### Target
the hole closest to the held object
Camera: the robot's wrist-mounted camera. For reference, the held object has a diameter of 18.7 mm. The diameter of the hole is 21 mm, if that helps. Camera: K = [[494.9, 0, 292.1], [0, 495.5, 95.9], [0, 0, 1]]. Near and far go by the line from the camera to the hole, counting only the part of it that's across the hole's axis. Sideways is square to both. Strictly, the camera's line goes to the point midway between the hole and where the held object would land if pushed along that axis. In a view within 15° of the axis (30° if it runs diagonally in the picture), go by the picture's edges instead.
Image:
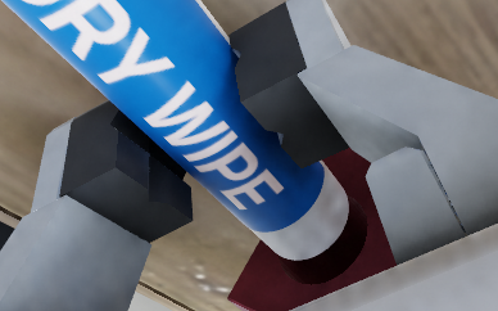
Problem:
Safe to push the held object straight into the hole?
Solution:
No. Tilt the held object's rear end 4 degrees further from the camera, pivoting on its leading end. Then guide it straight in.
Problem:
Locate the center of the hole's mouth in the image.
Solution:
(321, 236)
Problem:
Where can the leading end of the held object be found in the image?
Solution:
(307, 217)
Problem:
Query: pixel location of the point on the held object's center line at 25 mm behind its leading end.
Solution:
(242, 145)
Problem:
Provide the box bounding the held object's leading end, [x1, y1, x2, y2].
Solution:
[267, 178, 350, 261]
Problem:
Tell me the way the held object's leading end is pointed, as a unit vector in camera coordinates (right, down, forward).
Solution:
[0.46, 0.64, 0.61]
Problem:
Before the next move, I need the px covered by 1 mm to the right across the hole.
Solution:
4.9
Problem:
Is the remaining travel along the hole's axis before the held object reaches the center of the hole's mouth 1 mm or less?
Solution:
No
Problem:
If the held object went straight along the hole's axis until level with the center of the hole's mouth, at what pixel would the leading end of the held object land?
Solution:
(322, 234)
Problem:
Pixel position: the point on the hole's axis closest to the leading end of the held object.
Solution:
(305, 219)
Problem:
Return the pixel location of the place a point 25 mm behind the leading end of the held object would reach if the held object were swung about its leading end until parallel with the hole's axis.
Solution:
(237, 141)
